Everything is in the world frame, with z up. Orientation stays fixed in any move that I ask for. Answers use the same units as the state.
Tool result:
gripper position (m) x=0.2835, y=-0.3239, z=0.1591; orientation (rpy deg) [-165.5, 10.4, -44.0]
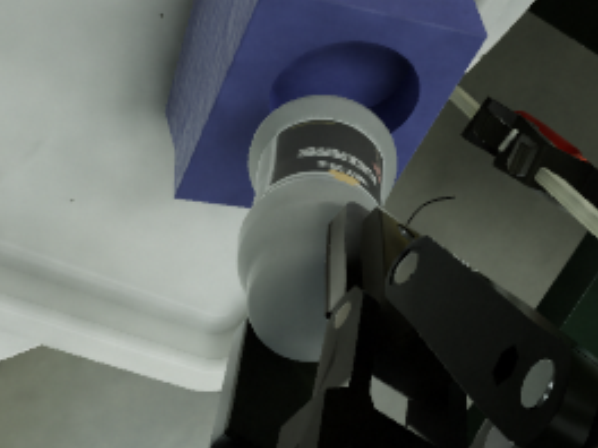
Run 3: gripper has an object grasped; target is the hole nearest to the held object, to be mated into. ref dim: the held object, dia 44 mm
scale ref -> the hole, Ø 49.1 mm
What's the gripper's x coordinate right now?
0.2835 m
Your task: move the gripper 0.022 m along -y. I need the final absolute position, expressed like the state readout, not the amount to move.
x=0.2835, y=-0.3459, z=0.1591
